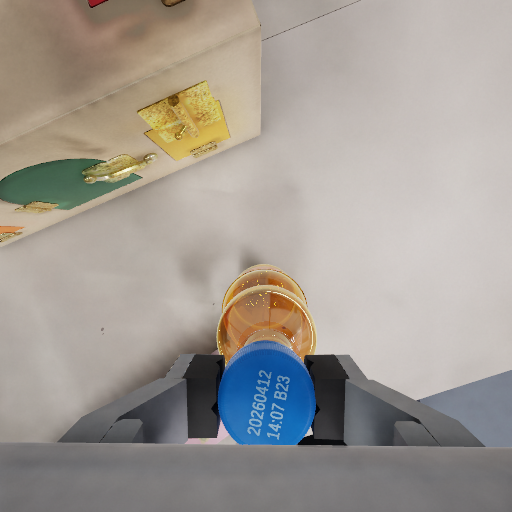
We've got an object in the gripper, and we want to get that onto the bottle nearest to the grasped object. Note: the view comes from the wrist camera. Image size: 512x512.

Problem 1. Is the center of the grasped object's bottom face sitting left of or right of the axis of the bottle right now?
left
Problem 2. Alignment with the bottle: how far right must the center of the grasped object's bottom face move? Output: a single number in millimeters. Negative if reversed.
1.4
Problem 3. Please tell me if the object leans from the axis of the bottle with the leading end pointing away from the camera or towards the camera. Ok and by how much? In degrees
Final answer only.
away, 13°
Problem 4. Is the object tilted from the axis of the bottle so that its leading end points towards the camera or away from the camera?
away
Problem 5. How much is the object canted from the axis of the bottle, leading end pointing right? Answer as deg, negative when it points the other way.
0
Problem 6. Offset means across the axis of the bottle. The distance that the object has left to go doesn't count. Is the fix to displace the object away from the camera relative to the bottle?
Yes
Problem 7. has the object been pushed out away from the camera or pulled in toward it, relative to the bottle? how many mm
pulled in toward the camera, 11.4 mm
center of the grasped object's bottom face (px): (265, 383)
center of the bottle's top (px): (268, 365)
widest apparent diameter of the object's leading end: 90 px
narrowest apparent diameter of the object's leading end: 84 px
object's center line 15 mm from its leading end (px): (266, 404)
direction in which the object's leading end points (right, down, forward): [0.03, 0.13, 0.99]
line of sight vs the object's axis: 19°
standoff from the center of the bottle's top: 32.0 mm
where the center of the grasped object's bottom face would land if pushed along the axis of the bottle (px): (264, 341)
